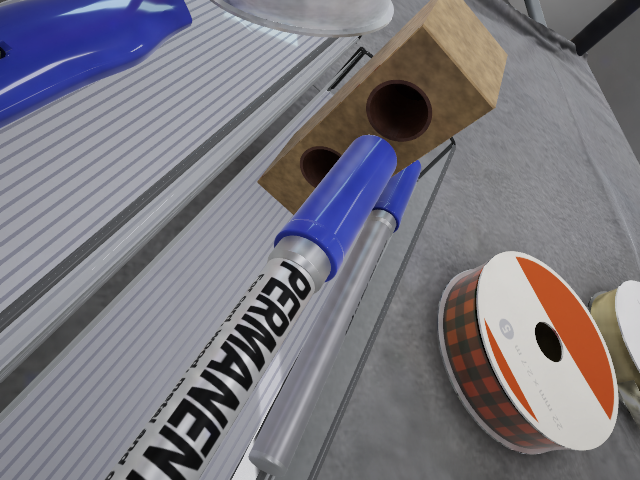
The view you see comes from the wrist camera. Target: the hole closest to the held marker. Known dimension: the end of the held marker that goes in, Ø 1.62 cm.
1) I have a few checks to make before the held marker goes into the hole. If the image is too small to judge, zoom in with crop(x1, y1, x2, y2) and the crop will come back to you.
crop(220, 50, 490, 320)
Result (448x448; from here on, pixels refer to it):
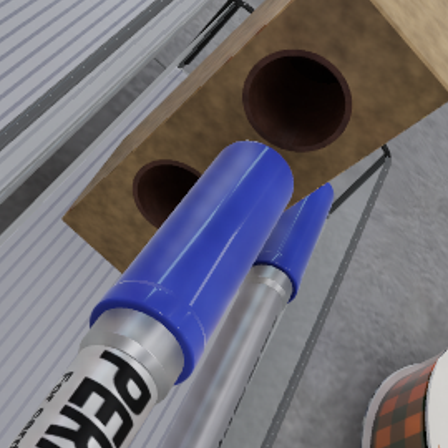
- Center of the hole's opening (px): [295, 103]
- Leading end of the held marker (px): [254, 177]
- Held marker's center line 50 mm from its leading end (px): [130, 358]
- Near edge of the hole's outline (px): [317, 61]
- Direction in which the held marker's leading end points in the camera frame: [0.43, -0.64, 0.64]
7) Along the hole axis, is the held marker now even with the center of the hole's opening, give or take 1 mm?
No
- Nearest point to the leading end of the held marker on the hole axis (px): [270, 151]
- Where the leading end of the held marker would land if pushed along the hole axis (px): [280, 128]
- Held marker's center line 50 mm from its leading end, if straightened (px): [153, 370]
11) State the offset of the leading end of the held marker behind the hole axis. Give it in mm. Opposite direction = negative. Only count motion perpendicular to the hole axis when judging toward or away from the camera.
6.6
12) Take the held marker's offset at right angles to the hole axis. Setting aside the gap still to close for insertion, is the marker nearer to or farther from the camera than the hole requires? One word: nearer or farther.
farther
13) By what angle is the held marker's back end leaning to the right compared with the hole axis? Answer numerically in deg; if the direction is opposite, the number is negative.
-4
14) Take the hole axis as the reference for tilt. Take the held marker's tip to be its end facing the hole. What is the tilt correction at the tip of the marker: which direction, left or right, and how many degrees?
Left, 4°
